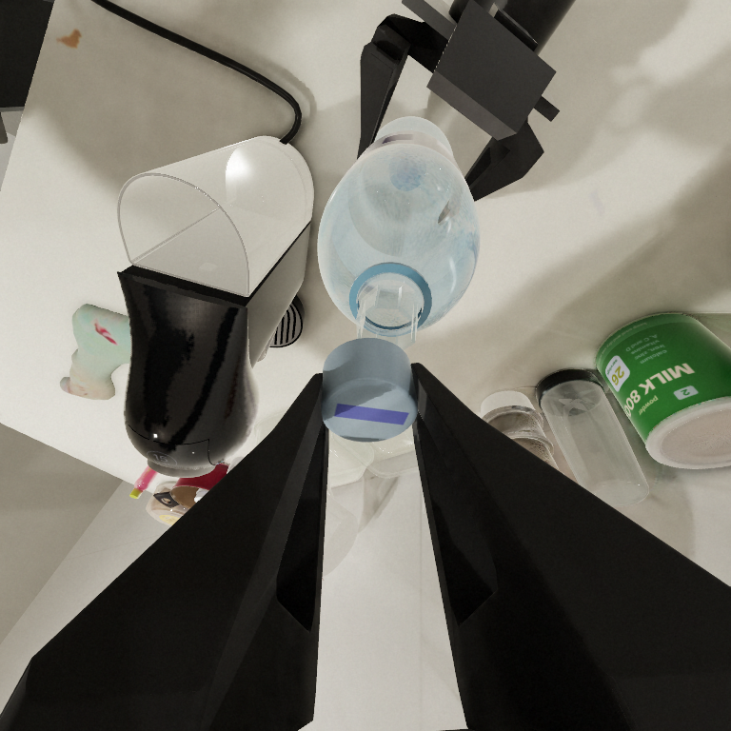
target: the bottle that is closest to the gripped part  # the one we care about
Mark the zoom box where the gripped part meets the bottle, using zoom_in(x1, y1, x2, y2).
zoom_in(280, 260, 460, 440)
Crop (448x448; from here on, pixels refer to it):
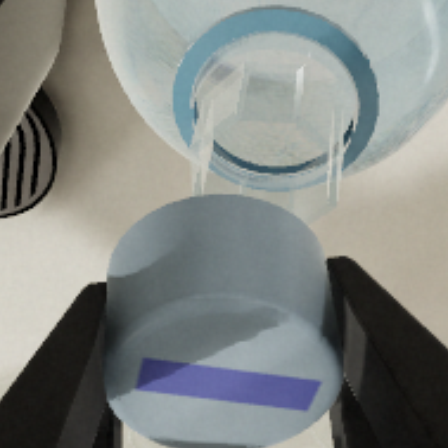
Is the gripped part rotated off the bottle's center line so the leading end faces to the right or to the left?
left
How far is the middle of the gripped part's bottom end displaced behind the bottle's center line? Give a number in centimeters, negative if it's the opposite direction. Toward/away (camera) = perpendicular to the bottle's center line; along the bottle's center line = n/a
+0.5
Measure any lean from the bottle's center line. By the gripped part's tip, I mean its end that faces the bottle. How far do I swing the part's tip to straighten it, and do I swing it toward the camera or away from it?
2°, toward the camera
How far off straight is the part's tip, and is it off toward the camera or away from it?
2°, away from the camera
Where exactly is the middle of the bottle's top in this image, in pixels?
(264, 177)
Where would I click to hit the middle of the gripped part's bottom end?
(217, 283)
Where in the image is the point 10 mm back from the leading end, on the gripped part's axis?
(221, 340)
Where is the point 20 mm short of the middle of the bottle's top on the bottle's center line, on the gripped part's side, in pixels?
(251, 273)
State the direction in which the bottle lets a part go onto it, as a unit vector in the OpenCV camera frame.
[0.13, -0.67, 0.73]
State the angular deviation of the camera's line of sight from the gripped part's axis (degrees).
43
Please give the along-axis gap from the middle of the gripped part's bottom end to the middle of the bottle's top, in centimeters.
1.8
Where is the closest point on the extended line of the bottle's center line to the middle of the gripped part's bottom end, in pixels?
(253, 260)
